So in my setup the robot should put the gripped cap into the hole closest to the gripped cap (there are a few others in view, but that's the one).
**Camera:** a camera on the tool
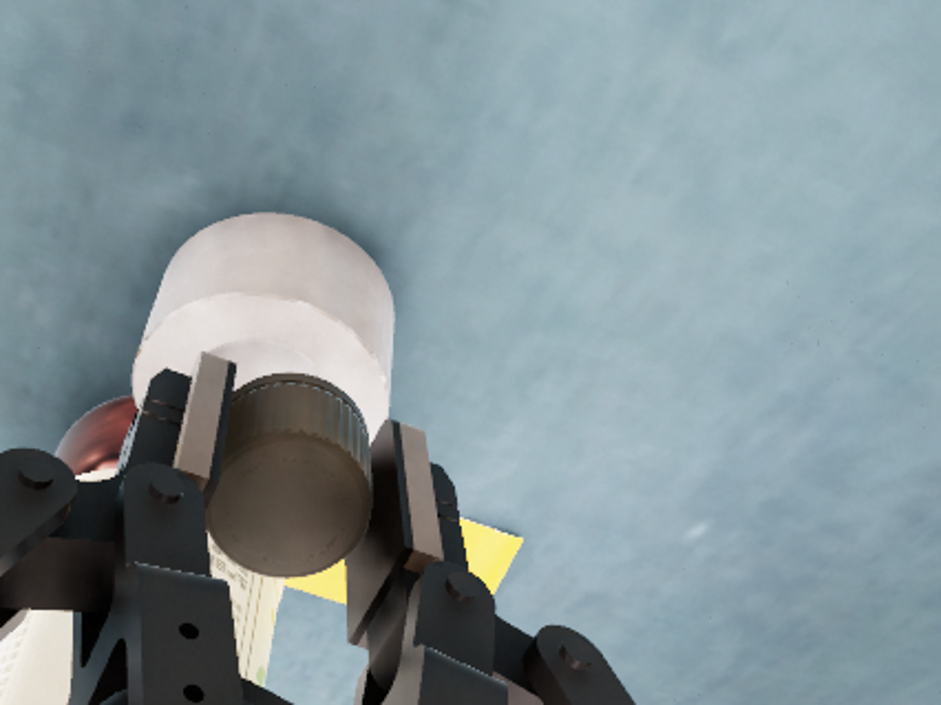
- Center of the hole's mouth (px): [259, 399]
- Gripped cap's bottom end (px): [288, 445]
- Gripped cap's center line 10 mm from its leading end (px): [287, 477]
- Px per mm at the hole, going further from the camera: 3.5
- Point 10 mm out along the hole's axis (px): [252, 431]
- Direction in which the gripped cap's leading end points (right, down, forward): [0.01, -0.42, 0.91]
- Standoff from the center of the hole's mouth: 31 mm
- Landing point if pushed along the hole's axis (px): [305, 341]
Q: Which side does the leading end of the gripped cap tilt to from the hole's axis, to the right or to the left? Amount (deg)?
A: 4° left
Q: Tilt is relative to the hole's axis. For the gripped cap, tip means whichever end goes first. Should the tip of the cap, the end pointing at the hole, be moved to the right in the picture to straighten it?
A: Yes
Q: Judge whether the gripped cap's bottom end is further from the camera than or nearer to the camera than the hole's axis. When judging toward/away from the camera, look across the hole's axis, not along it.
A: Nearer
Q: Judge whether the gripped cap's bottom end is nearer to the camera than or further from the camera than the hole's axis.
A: Nearer
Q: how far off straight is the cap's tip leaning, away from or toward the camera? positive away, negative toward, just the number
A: +11°
